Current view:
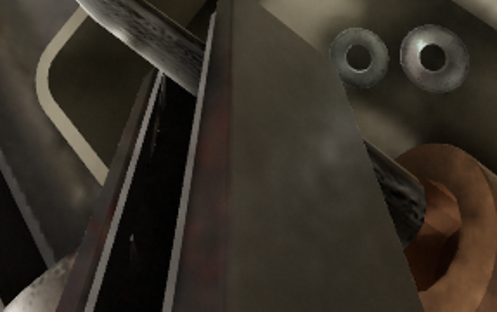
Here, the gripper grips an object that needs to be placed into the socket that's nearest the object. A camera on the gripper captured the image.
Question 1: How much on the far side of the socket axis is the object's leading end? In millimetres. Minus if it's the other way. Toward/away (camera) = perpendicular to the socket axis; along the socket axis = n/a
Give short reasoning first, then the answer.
Leading end at [395, 213], socket at [416, 232]
Gap along the axis ≈ 2.3 mm
Pushed straight in, it lands at [405, 220]
Its miss has a component of 15.3 px further from the camera
Scale that way ≈ 4.71 px/mm
Offset = 15.3 / 4.71 = 3.2 mm
=> 3.2
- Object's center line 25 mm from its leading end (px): [282, 129]
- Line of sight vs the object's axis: 51°
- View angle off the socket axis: 48°
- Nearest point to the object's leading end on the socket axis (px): [406, 224]
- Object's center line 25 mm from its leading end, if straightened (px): [283, 130]
